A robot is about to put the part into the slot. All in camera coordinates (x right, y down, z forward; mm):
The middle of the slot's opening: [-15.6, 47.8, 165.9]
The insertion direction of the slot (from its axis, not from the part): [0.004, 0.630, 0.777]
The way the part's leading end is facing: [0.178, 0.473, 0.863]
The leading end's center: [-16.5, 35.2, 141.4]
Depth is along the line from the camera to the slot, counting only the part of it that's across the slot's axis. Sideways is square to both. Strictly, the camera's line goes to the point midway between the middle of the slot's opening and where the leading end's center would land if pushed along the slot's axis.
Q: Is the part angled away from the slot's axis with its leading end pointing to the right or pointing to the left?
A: Right
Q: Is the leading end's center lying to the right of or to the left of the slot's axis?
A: Left
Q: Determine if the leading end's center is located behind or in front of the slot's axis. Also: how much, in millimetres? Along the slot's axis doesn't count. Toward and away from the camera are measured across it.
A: In front, 5.2 mm
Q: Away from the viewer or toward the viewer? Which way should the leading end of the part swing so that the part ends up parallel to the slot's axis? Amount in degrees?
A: Toward, 7 deg
